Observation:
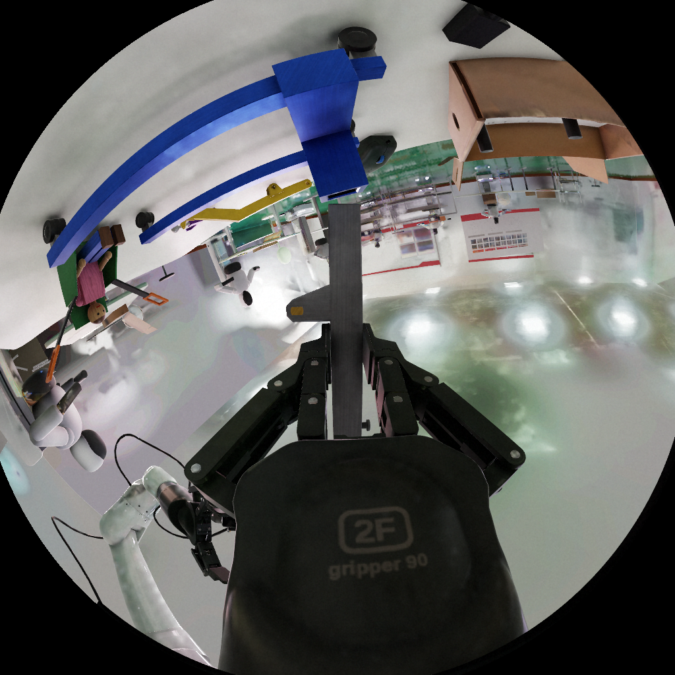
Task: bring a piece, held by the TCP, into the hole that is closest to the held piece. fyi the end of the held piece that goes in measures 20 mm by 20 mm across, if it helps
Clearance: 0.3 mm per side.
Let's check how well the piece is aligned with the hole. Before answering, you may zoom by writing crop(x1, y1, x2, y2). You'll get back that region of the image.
crop(250, 150, 430, 330)
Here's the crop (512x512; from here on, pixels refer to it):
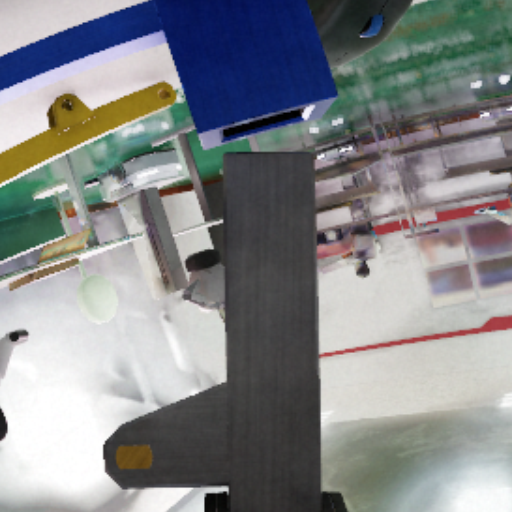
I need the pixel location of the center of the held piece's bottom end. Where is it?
[266, 165]
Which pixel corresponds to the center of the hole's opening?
[265, 124]
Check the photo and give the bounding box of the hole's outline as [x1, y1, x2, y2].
[221, 105, 313, 141]
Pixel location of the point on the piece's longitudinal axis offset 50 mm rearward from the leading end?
[271, 375]
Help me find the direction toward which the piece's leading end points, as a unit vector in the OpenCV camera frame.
[-0.02, -0.98, -0.18]
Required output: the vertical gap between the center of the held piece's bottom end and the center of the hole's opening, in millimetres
10.5 mm
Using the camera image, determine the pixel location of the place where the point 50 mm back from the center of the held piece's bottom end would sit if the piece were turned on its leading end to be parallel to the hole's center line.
[325, 363]
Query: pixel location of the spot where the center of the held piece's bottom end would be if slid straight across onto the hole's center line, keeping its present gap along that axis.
[278, 164]
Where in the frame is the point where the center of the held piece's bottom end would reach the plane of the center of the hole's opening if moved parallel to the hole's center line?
[253, 124]
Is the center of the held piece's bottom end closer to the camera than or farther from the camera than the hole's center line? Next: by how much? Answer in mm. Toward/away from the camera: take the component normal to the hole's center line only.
Hard to tell from this view: somewhere between 11.0 mm closer and 4.0 mm farther. A closer look or another angle would help.
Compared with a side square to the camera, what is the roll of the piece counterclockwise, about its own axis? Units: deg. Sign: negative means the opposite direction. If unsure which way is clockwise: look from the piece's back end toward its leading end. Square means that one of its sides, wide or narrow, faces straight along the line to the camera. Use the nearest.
-3
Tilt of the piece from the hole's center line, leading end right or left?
Right
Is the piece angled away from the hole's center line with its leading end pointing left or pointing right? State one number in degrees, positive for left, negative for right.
-14
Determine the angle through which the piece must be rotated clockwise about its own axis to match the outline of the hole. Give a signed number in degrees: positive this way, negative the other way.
-2
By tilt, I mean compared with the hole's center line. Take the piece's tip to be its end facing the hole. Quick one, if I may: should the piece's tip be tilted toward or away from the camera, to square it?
Toward
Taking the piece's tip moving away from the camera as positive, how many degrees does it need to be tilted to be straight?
-16°
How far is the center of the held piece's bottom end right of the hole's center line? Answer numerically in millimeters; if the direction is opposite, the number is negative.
-2.6
